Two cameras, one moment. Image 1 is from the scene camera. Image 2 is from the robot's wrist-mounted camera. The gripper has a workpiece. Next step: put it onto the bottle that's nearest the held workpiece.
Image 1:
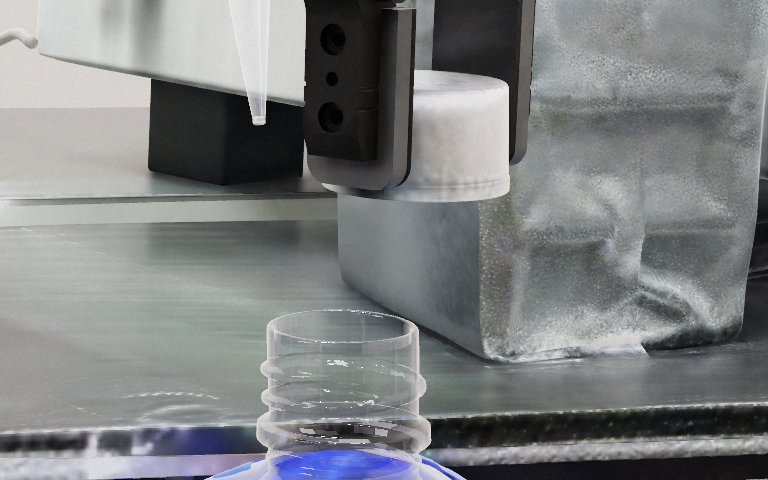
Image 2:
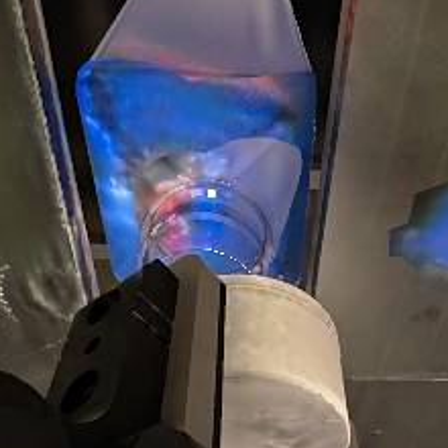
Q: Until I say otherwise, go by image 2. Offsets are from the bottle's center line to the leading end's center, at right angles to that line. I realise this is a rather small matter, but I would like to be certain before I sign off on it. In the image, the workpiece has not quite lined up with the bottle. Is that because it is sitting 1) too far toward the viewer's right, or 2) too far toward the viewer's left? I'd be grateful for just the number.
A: 1
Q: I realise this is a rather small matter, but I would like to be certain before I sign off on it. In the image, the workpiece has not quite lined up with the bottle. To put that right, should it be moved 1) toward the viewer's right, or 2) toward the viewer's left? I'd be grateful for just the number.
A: 2
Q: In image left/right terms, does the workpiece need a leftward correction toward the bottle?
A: Yes
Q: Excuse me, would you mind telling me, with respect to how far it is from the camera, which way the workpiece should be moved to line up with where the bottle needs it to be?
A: Farther from the camera
